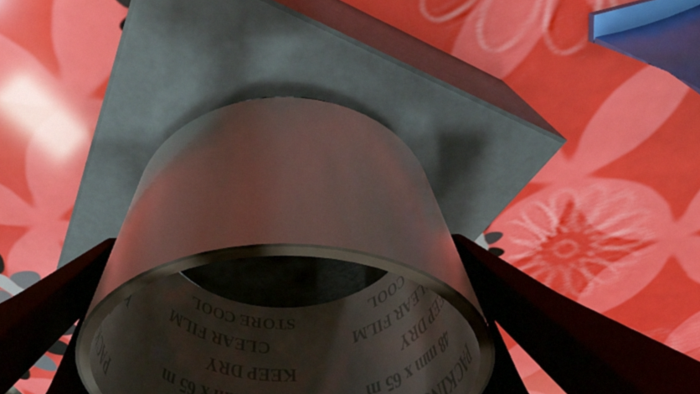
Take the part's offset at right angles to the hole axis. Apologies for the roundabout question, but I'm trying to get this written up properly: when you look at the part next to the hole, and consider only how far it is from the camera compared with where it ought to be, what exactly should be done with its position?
Move it farther from the camera
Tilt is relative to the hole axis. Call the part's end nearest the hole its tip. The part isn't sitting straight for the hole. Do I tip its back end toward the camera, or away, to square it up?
Toward
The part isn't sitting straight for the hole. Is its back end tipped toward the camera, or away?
Away
